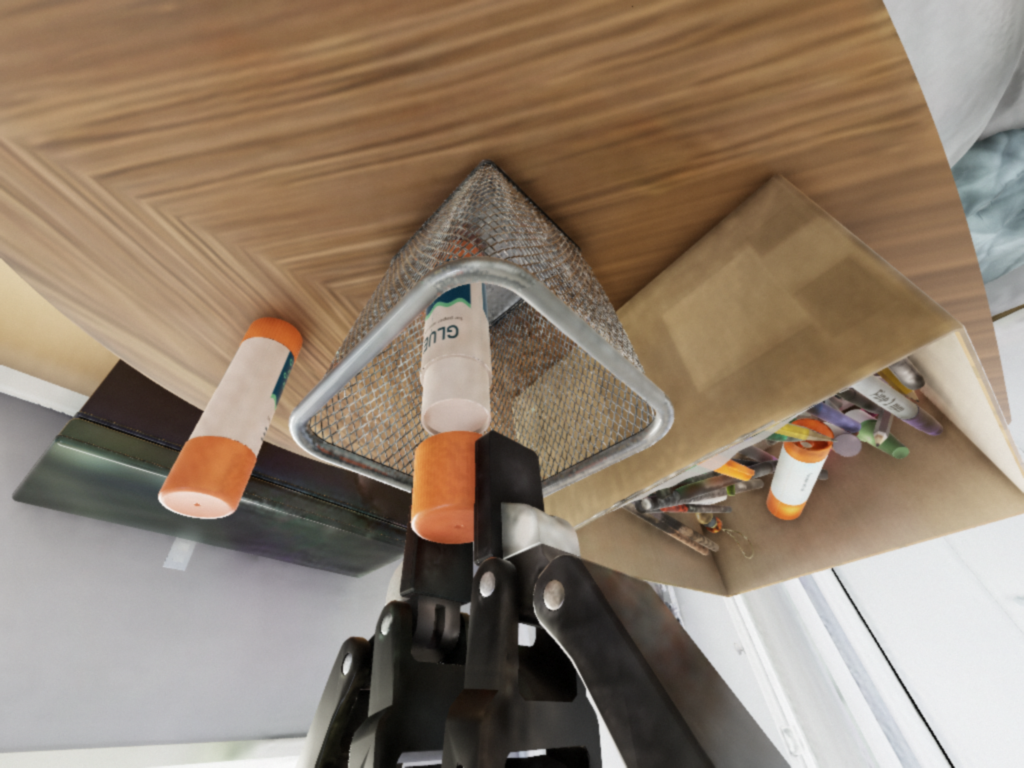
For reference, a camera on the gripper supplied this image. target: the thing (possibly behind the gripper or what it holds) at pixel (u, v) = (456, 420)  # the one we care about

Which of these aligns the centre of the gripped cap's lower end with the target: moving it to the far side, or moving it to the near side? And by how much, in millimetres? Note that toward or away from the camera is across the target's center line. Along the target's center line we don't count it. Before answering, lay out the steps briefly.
Leading end at x=458, y=454, target at x=456, y=420
Gap along the axis ≈ 12.3 mm
Pushed straight on, it lands at x=458, y=424
Its miss has a component of 3.9 px to the far side
Scale that way ≈ 1.75 px/mm
Offset = 3.9 / 1.75 = 2.2 mm
=> 2.2 mm to the near side
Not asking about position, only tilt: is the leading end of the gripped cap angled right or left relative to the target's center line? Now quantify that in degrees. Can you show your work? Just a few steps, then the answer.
Leading end at x=458, y=454
20 mm back along its center line: x=458, y=512
If it were straight, that would be at x=457, y=512
The difference has a component of 1.1 px right
At about 3.4 px/mm, that's 1.1 / 3.4 = 0.3 mm
Its rear end leans asin(0.3 / 20) = 1° that way, so its leading end points left
=> 1° left
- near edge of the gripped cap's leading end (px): x=458, y=430
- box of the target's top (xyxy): [420, 398, 490, 440]
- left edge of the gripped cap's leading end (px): x=415, y=455
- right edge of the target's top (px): x=491, y=420
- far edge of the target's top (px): x=456, y=441
